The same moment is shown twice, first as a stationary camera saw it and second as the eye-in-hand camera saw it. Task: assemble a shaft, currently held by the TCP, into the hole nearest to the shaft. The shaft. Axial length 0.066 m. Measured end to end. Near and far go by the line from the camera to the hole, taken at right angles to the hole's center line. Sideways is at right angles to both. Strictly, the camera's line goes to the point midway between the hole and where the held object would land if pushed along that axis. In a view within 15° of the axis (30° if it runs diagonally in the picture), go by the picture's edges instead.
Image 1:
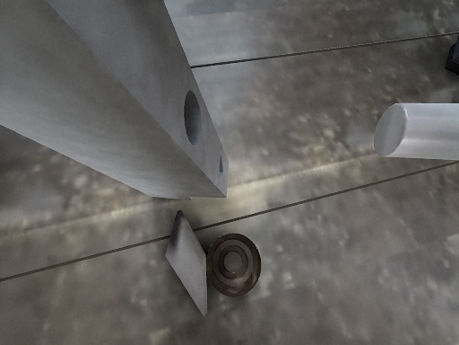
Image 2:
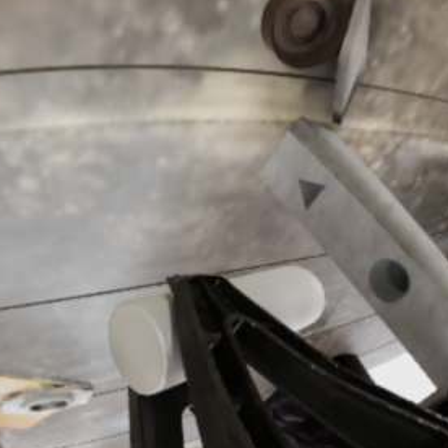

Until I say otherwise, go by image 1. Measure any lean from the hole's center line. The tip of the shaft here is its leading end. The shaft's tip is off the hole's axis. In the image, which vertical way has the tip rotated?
Up

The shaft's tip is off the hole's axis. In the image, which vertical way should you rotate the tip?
Down

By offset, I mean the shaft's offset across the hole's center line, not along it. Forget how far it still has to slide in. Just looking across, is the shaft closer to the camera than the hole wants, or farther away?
farther away

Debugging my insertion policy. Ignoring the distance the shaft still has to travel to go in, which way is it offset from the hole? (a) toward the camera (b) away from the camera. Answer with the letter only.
b

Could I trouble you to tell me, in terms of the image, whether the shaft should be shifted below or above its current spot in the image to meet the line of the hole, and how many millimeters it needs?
Above, 5.6 mm

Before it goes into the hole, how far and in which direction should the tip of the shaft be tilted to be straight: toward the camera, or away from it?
5° toward the camera

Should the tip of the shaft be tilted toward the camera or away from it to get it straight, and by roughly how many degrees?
Toward the camera, 5°
